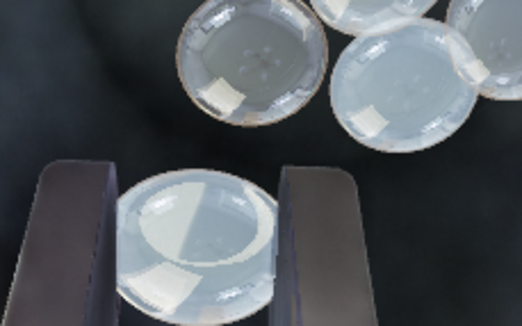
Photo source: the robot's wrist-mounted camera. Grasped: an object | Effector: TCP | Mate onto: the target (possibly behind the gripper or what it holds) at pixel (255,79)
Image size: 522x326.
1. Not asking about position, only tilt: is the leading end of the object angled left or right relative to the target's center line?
right

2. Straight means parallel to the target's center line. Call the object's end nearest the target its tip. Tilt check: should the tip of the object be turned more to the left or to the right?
left

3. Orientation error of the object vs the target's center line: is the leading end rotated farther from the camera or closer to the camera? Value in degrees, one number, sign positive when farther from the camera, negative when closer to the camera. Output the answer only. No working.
-8

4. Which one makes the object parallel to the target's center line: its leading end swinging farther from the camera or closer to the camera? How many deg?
8 deg farther

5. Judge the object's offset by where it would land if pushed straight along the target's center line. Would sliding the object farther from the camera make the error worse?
Yes

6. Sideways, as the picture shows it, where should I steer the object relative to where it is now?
Further right

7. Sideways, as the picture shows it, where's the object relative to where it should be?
Too far left

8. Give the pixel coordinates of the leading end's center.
(198, 224)

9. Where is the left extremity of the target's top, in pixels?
(208, 84)

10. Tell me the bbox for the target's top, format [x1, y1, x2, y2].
[209, 38, 302, 119]

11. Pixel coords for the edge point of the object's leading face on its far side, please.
(206, 281)

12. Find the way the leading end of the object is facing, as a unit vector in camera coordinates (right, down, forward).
[0.05, -0.66, 0.75]

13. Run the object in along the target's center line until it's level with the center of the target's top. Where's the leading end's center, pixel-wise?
(194, 101)
